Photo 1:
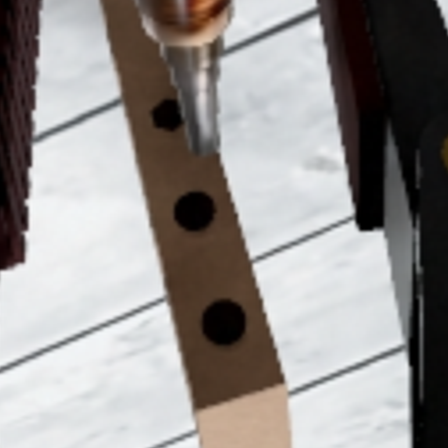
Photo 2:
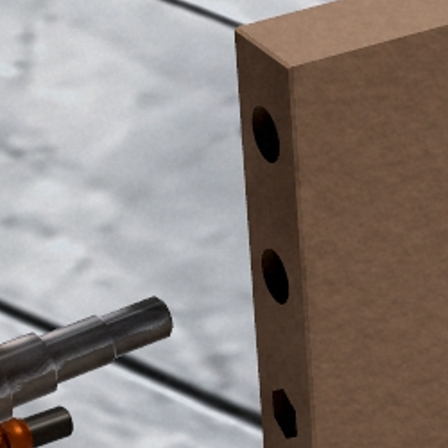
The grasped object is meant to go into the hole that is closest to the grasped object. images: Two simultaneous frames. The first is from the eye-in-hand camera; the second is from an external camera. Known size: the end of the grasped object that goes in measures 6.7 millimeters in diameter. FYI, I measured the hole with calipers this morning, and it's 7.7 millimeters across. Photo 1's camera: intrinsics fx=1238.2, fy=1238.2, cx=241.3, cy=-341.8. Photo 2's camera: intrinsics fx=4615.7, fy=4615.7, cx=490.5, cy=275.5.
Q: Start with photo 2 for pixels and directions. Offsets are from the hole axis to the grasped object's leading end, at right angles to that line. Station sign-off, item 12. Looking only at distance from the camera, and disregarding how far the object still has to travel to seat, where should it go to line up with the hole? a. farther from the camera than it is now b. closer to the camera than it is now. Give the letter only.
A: b
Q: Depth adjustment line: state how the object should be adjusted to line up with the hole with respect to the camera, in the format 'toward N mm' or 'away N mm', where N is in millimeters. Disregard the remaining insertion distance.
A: toward 4.8 mm
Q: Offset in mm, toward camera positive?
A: -4.8 mm
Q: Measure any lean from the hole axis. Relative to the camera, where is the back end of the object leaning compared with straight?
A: Away from the camera
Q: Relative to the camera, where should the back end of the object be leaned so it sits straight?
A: Toward the camera
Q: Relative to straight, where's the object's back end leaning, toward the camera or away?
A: It's leaning away from the camera.
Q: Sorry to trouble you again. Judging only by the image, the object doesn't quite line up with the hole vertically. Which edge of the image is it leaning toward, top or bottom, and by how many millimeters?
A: Bottom, 0.8 mm
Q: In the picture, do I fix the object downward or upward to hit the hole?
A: Fix it upward in the picture.
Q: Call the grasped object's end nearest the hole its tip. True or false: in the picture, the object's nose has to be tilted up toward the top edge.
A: False
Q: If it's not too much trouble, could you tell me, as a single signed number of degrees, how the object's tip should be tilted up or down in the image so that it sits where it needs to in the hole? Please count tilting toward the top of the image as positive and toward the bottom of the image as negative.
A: -5°
